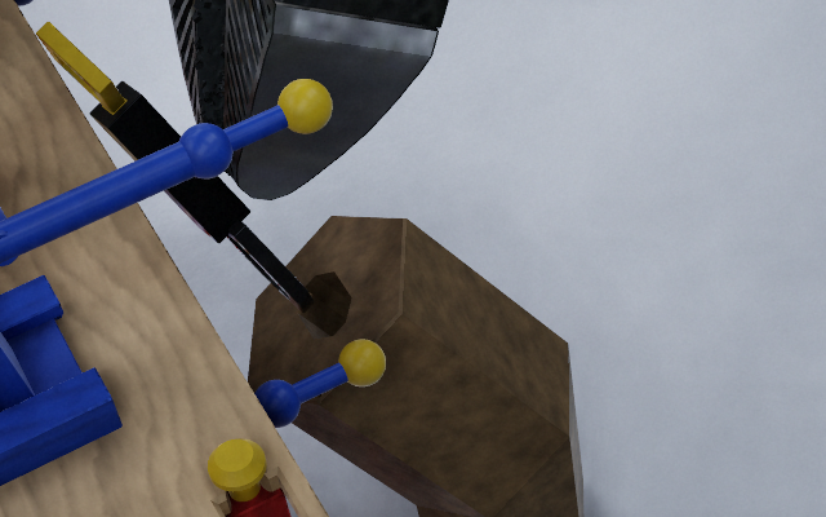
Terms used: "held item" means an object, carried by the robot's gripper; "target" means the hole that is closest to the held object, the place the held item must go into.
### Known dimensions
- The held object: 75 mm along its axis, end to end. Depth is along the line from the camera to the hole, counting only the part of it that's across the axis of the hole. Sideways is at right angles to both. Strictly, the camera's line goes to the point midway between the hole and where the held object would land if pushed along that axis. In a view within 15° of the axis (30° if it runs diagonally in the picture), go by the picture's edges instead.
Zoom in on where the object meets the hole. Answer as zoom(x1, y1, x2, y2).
zoom(70, 160, 350, 440)
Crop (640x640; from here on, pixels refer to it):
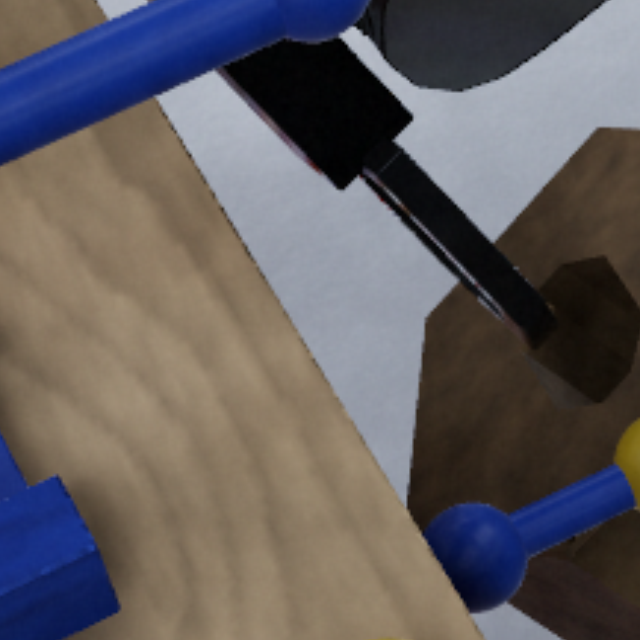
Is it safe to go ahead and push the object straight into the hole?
Not yet. Swing the object's back end 9 deg toward the bottom of the picture, pivoting on its leading end. Shift the object 0.002 m toward the top of the picture and 0.001 m away from the viewer. Then slide it straight in.
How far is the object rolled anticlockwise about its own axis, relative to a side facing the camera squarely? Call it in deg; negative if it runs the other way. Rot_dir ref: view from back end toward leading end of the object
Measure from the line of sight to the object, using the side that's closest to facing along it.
4
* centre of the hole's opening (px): (581, 332)
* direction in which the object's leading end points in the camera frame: [0.55, 0.62, 0.57]
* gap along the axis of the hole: 0.003 m
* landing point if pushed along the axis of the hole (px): (574, 358)
